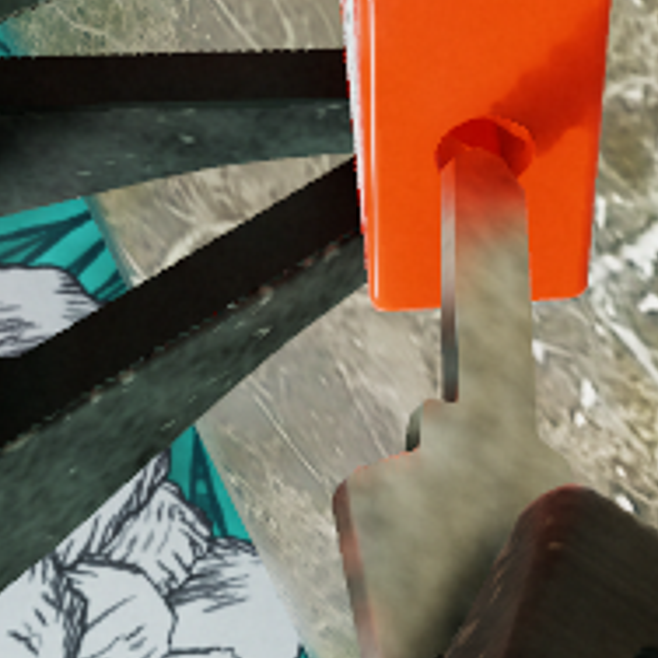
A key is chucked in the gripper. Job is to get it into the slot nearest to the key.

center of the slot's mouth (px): (484, 153)
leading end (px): (483, 158)
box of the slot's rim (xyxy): [434, 116, 534, 189]
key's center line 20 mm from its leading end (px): (487, 336)
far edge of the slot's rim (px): (490, 189)
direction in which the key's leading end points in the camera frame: [-0.01, -0.68, 0.73]
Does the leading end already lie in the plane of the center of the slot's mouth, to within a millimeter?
yes
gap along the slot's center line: 0.7 mm
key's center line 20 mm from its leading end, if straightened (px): (514, 338)
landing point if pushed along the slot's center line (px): (482, 153)
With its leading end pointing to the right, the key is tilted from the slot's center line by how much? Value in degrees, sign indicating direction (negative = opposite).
6
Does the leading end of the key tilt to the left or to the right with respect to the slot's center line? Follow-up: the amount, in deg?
6 degrees right
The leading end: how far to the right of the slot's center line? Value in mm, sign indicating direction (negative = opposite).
-0.2
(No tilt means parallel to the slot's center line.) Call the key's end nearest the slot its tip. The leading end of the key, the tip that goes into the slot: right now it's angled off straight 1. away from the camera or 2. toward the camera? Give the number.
1
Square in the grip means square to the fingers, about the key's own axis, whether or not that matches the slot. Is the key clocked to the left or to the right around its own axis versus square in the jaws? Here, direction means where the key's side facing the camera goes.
left
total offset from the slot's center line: 0.2 mm
